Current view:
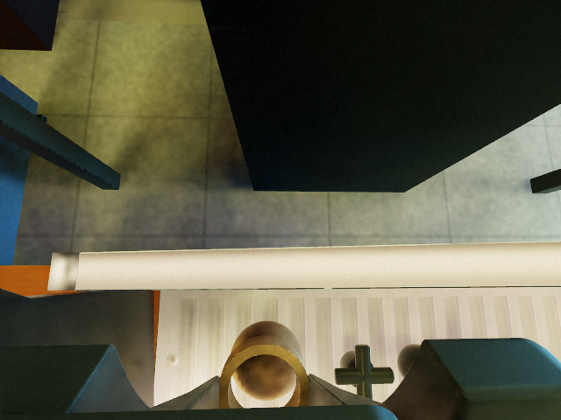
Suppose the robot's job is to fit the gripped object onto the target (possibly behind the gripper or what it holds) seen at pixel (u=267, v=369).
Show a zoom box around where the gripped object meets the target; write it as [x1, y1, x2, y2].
[210, 280, 350, 420]
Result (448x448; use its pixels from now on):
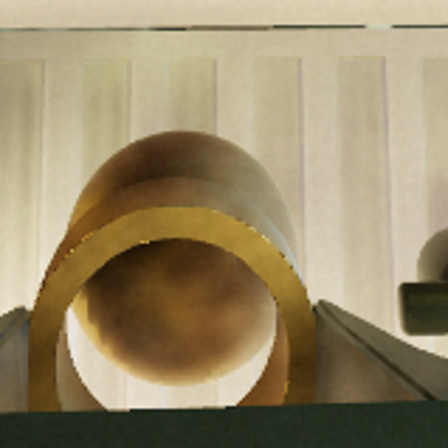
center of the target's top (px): (182, 286)
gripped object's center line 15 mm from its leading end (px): (172, 359)
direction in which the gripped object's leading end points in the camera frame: [-0.06, 0.14, 0.99]
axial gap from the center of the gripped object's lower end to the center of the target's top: 2.5 mm
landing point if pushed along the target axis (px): (172, 311)
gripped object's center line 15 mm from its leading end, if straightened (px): (172, 352)
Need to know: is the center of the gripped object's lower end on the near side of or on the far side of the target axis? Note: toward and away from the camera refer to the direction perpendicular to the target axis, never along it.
far side
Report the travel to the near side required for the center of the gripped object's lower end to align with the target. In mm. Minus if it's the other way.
3.5
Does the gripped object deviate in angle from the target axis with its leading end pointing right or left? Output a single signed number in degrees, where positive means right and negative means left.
0
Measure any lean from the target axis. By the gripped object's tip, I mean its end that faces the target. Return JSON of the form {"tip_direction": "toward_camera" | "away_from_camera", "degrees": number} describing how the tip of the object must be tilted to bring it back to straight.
{"tip_direction": "away_from_camera", "degrees": 3}
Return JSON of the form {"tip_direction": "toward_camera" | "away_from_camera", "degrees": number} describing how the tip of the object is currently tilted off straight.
{"tip_direction": "toward_camera", "degrees": 3}
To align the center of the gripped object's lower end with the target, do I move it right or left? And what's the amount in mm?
right, 1.7 mm
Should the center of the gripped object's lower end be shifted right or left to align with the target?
right
